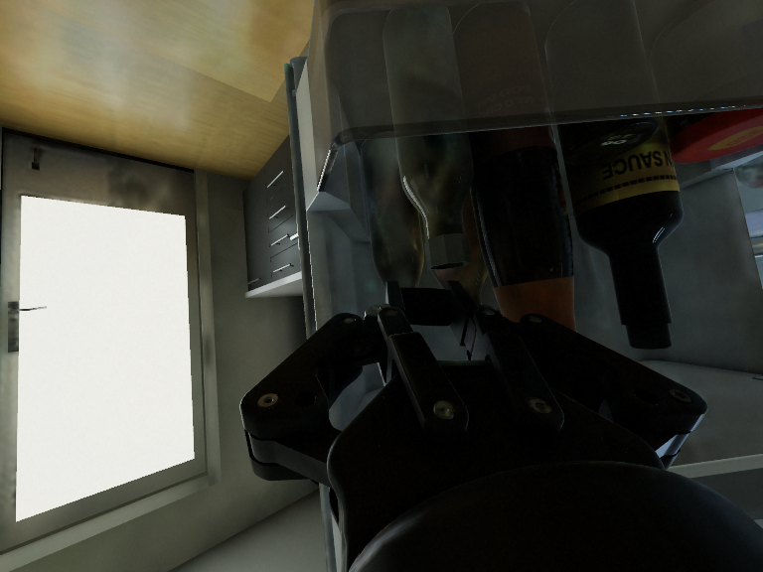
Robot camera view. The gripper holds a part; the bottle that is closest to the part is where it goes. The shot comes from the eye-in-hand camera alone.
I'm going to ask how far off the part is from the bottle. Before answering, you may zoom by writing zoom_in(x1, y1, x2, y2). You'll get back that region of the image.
zoom_in(320, 220, 480, 380)
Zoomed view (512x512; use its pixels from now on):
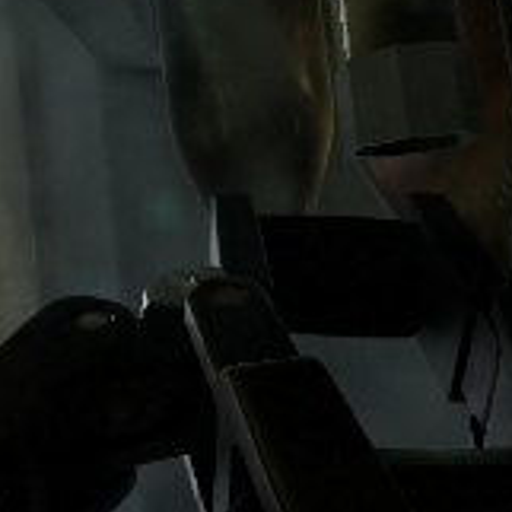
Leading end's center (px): (337, 219)
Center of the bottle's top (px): (412, 146)
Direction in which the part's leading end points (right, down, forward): [0.05, -1.00, 0.04]
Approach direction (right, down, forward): [-0.12, -0.99, 0.09]
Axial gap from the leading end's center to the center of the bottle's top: 12.1 mm
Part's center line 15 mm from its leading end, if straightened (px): (348, 302)
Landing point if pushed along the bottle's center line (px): (328, 152)
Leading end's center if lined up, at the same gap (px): (421, 211)
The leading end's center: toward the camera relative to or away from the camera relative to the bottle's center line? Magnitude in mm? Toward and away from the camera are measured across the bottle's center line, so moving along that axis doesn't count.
Can't tell exactly from this view: somewhere between 13.0 mm toward and 5.0 mm away. I'd look again from closer, or from another side.
